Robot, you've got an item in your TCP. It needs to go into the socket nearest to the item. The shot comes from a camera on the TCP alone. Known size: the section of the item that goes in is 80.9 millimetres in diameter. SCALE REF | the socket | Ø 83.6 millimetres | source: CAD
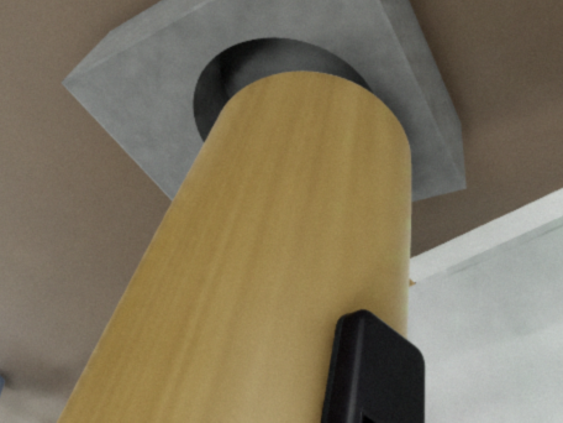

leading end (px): (309, 157)
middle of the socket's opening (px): (284, 127)
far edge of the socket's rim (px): (267, 192)
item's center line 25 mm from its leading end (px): (299, 198)
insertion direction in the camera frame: [0.20, -0.69, 0.70]
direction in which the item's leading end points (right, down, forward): [0.19, -0.65, 0.74]
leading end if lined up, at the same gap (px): (277, 149)
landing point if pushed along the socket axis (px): (315, 135)
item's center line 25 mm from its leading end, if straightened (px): (298, 200)
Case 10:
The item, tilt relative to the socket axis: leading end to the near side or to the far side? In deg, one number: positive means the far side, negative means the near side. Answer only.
+3
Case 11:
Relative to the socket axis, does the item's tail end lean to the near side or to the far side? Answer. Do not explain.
near side
